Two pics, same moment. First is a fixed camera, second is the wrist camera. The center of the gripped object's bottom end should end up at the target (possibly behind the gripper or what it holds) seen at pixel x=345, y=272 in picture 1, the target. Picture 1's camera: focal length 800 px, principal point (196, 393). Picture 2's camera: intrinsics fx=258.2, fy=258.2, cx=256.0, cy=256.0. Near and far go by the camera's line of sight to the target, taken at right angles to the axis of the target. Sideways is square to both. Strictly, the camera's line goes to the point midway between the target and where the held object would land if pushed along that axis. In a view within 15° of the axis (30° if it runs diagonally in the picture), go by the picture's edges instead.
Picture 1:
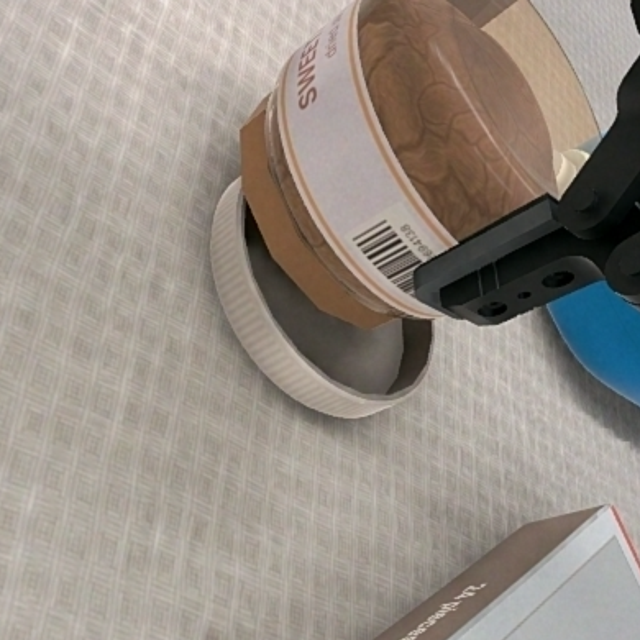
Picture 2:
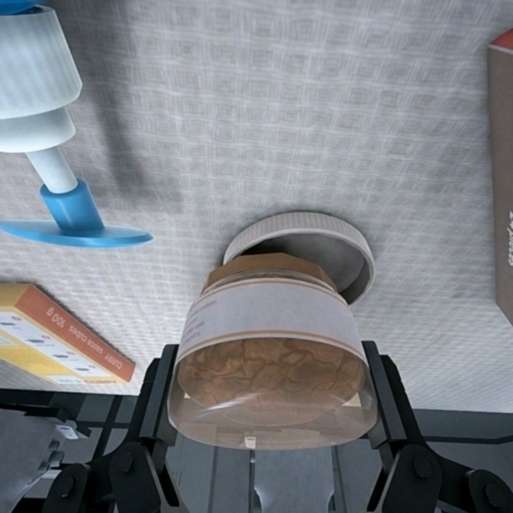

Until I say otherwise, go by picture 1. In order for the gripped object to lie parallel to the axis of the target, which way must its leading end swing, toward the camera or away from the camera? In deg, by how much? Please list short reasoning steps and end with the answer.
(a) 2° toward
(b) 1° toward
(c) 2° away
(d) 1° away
If it were straight, the gripped object would be seen about 57° from end-on
It's seen about 59° from end-on
Its tail end leans 59 - 57 = 2° away from the camera, so its leading end points toward the camera
Answer: c

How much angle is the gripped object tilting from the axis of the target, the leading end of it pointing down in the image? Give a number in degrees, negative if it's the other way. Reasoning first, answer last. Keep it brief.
Leading end at (334, 210)
50 mm back along its center line: (483, 115)
If it were straight, that would be at (477, 109)
The difference has a component of 7.6 px down in the image
At about 4.02 px/mm, that's 7.6 / 4.02 = 1.9 mm
Its tail end leans asin(1.9 / 50) = 2° that way, so its leading end points up in the image
Answer: -2
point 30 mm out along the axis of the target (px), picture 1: (426, 222)
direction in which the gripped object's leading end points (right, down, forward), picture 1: [-0.62, 0.31, 0.72]
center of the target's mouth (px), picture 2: (296, 285)
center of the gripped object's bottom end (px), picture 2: (267, 301)
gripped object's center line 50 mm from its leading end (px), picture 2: (269, 396)
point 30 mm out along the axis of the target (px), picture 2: (301, 336)
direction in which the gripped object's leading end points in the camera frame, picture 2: [0.02, -0.70, 0.72]
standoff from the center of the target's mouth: 4.5 mm
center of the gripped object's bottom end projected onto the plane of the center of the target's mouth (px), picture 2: (267, 294)
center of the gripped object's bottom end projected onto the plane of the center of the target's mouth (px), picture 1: (323, 217)

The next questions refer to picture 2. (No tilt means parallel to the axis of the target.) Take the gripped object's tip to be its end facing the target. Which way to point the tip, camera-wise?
Toward the camera.

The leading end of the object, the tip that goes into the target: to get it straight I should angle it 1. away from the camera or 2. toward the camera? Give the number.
2

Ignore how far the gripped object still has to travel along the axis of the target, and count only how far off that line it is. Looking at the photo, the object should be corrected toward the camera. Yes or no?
Yes

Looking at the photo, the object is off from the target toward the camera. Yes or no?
No
